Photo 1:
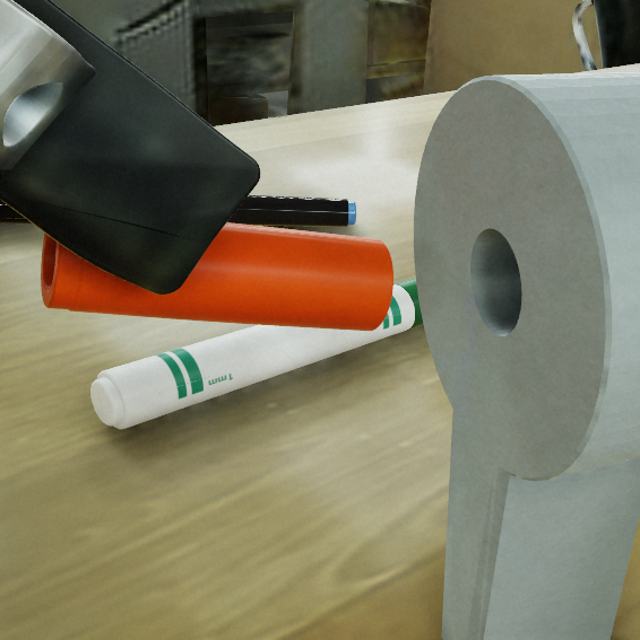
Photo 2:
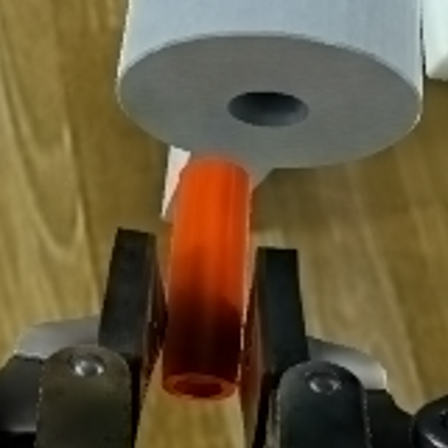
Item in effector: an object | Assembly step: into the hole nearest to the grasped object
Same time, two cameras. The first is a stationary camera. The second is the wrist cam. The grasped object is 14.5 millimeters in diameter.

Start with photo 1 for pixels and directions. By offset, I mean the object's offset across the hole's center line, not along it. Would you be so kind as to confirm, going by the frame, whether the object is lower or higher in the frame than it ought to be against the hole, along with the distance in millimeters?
Higher, 2.1 mm
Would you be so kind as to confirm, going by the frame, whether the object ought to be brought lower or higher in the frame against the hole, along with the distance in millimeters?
Lower, 2.1 mm
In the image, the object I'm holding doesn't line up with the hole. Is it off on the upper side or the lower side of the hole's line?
upper
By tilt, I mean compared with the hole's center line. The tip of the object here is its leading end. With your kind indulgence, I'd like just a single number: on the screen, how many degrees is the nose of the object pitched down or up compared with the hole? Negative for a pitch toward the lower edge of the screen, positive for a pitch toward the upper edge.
-11°
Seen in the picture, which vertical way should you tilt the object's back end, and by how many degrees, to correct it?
Down, 11°
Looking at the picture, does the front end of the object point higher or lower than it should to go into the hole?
lower
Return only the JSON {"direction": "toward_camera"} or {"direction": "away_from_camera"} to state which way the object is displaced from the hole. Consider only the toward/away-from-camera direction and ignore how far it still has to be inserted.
{"direction": "away_from_camera"}
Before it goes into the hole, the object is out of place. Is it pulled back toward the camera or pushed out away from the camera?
Pushed out
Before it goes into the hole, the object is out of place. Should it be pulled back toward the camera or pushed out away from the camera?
Pulled back
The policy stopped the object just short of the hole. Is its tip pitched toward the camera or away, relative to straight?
Its tip is pitched away from the camera.
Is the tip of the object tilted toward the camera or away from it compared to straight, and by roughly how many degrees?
Away from the camera, 4°
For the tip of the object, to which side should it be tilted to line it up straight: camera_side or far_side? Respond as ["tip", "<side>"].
["tip", "camera_side"]
